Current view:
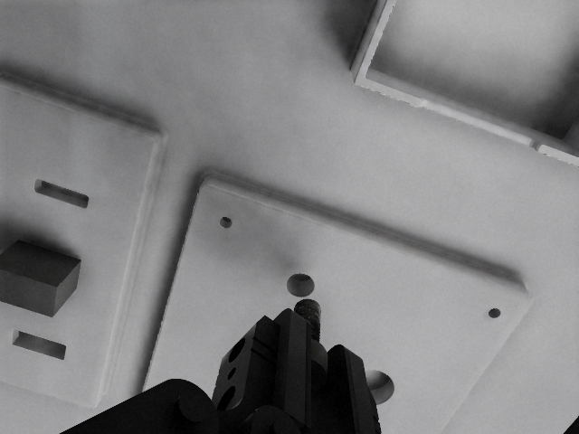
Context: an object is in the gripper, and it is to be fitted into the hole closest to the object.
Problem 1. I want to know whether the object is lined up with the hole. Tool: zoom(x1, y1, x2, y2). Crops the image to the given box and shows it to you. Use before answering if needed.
zoom(260, 240, 360, 340)
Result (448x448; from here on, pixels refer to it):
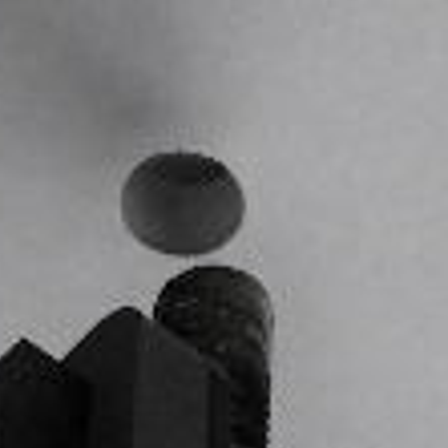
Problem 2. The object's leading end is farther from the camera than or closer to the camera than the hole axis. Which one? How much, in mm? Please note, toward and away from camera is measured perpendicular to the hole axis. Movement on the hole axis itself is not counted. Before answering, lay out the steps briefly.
Leading end at (213, 311), hole at (181, 205)
Gap along the axis ≈ 10.2 mm
Pushed straight in, it lands at (219, 226)
Its miss has a component of 17.0 px farther from the camera
Scale that way ≈ 11.49 px/mm
Offset = 17.0 / 11.49 = 1.5 mm
=> 1.5 mm farther
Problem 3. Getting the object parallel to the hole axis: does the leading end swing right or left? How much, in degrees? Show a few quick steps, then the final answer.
Leading end at (213, 311)
10 mm back along its center line: (205, 405)
If it were straight, that would be at (206, 406)
The difference has a component of 0.8 px left
At about 15.58 px/mm, that's 0.8 / 15.58 = 0.1 mm
Its rear end leans asin(0.1 / 10) = 1° that way, so its leading end points right
=> 1° left
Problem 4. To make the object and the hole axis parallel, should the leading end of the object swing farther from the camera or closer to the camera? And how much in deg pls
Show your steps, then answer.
Leading end at (213, 311)
10 mm back along its center line: (205, 405)
If it were straight, that would be at (206, 406)
The difference has a component of 0.2 px closer to the camera
At about 12.36 px/mm, that's 0.2 / 12.36 = 0.0 mm
Its rear end leans asin(0.0 / 10) = 0° that way
=> 0°
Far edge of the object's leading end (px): (209, 359)
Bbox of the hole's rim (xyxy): [120, 153, 242, 256]
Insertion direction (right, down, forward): [0.08, -0.44, 0.90]
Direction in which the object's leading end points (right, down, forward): [0.08, -0.44, 0.90]
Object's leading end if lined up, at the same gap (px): (172, 289)
